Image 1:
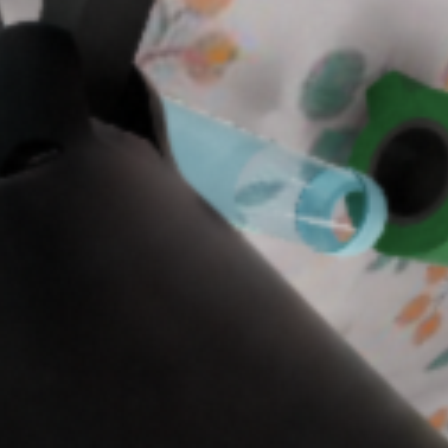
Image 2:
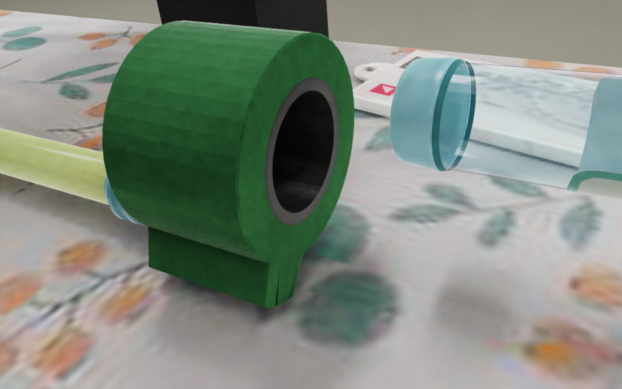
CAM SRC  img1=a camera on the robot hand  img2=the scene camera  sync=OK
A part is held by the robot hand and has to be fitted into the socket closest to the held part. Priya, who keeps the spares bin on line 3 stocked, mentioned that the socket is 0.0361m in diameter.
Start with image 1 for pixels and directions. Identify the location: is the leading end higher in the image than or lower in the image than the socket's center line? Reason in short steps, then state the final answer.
Leading end at [353, 216], socket at [410, 171]
Gap along the axis ≈ 23.8 mm
Pushed straight in, it lands at [393, 227]
Its miss has a component of 58.7 px down in the image
Scale that way ≈ 2.59 px/mm
Offset = 58.7 / 2.59 = 22.7 mm
Answer: Lower
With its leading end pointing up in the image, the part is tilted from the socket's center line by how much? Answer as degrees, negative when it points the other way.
-2
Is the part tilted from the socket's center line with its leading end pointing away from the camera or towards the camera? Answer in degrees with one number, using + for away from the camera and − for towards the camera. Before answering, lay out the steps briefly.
If it were straight, the part would be seen about 42° from end-on
It's seen about 38° from end-on
Its rear end leans 42 - 38 = 4° towards the camera, so its leading end points away from the camera
Answer: 4
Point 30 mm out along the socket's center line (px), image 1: [361, 154]
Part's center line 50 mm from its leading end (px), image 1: [261, 186]
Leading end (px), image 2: [409, 110]
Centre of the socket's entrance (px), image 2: [305, 152]
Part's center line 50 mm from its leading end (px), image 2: [596, 133]
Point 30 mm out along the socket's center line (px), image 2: [402, 172]
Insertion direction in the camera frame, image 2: [-0.87, -0.21, 0.44]
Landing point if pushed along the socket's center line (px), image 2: [337, 100]
